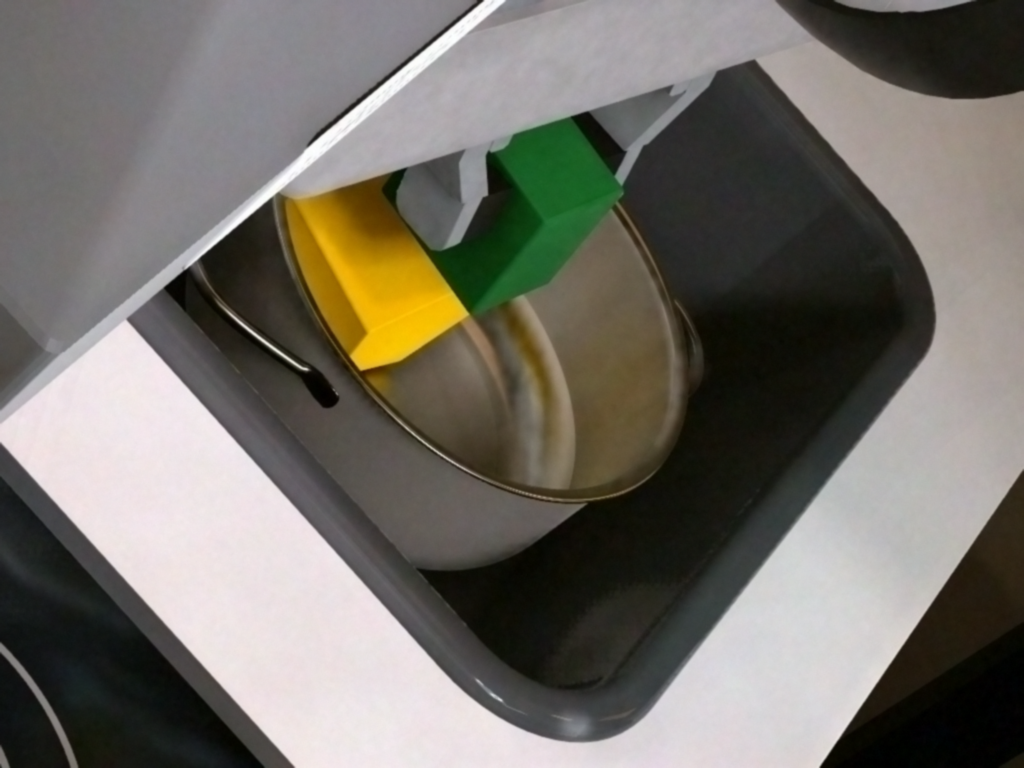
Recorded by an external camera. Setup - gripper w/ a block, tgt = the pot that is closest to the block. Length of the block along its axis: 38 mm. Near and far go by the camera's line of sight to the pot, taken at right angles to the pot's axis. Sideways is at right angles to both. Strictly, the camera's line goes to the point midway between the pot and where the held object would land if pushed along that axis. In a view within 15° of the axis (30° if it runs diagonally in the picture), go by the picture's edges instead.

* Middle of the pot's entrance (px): (488, 272)
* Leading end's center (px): (464, 237)
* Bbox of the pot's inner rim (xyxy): [286, 67, 678, 489]
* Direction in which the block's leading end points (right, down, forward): [-0.45, 0.52, 0.73]
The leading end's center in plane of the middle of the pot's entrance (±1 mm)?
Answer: No
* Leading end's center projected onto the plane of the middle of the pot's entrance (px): (433, 264)
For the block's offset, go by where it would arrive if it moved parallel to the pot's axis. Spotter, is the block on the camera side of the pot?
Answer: Yes
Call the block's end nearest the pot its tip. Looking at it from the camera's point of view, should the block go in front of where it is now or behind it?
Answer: behind
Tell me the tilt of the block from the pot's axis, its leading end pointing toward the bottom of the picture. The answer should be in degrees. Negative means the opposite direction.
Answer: +7
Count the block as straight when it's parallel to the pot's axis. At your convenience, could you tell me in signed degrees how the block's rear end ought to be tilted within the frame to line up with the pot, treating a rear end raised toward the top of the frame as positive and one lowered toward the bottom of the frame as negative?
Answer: -7°
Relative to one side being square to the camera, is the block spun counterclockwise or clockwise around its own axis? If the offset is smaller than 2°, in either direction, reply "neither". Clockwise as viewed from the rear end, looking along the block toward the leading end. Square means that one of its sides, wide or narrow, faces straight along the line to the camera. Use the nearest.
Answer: Clockwise
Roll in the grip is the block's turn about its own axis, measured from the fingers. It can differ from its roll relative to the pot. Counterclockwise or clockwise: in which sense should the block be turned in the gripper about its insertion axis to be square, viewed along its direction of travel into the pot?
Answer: Clockwise
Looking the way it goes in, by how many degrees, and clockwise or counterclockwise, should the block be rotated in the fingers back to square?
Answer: It should be rotated 3° clockwise back to square.
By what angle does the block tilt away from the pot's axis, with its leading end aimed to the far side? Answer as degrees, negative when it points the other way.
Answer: +8
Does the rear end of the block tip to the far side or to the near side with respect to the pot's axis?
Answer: Near side
